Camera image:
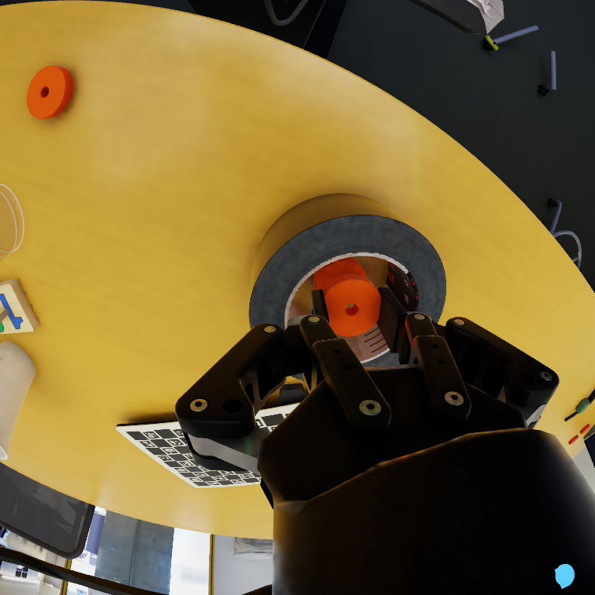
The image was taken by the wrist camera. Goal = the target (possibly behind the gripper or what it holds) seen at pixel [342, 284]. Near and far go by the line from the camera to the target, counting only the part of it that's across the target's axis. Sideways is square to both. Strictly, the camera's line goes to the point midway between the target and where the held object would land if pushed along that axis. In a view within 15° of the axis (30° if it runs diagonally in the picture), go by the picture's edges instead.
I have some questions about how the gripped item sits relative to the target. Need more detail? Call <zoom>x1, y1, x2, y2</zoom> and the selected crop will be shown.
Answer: <zoom>240, 210, 400, 370</zoom>
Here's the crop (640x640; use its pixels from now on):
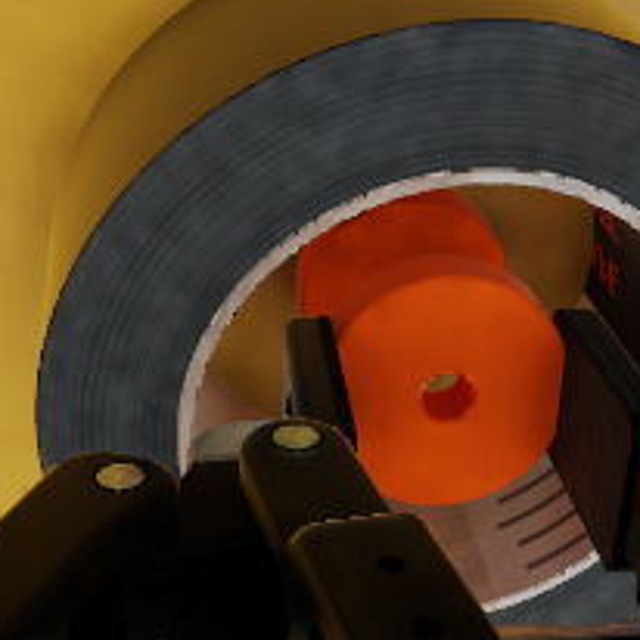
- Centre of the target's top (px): x=408, y=299
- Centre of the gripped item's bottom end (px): x=435, y=367
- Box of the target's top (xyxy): [302, 203, 509, 387]
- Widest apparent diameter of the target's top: 212 px
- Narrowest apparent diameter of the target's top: 178 px
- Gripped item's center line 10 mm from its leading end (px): x=447, y=398
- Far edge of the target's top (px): x=441, y=378
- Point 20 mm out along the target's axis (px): x=435, y=363
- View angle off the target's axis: 33°
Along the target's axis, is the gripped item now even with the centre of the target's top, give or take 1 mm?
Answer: No
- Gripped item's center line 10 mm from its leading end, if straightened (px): x=452, y=406
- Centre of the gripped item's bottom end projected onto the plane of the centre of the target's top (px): x=397, y=275
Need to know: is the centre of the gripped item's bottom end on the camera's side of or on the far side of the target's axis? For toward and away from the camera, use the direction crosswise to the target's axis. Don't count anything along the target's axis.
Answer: Camera's side
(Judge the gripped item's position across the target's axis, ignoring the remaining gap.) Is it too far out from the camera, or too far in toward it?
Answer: Too far in toward the camera, 5.2 mm.
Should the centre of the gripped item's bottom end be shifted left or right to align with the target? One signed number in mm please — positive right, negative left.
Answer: 0.2
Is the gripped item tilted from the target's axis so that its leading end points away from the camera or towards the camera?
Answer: Away
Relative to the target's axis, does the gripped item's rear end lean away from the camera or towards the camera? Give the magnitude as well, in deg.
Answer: Towards, 9°
